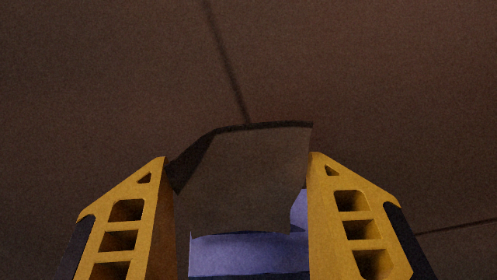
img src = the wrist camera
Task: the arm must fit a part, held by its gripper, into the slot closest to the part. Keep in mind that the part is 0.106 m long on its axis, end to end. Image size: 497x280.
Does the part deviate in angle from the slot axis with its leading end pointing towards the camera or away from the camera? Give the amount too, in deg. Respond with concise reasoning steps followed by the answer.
Leading end at [240, 233]
50 mm back along its center line: [241, 196]
If it were straight, that would be at [243, 196]
The difference has a component of 0.5 px towards the camera
At about 1.95 px/mm, that's 0.5 / 1.95 = 0.3 mm
Its tail end leans asin(0.3 / 50) = 0° that way
Answer: 0°
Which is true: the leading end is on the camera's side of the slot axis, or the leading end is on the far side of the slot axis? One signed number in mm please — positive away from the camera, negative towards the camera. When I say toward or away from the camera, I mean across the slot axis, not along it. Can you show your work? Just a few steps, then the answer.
Leading end at [240, 233], slot at [257, 228]
Gap along the axis ≈ 5.5 mm
Pushed straight in, it lands at [240, 236]
Its miss has a component of 11.1 px towards the camera
Scale that way ≈ 1.6 px/mm
Offset = 11.1 / 1.6 = 6.9 mm
Answer: -6.9
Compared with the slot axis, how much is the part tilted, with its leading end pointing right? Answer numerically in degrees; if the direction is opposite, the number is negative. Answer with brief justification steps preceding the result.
Leading end at [240, 233]
50 mm back along its center line: [241, 196]
If it were straight, that would be at [243, 196]
The difference has a component of 1.3 px left
At about 2.13 px/mm, that's 1.3 / 2.13 = 0.6 mm
Its tail end leans asin(0.6 / 50) = 1° that way, so its leading end points right
Answer: +1
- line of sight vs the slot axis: 21°
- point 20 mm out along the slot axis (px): [260, 215]
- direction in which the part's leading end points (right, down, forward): [-0.03, 0.57, 0.82]
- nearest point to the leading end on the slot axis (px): [258, 224]
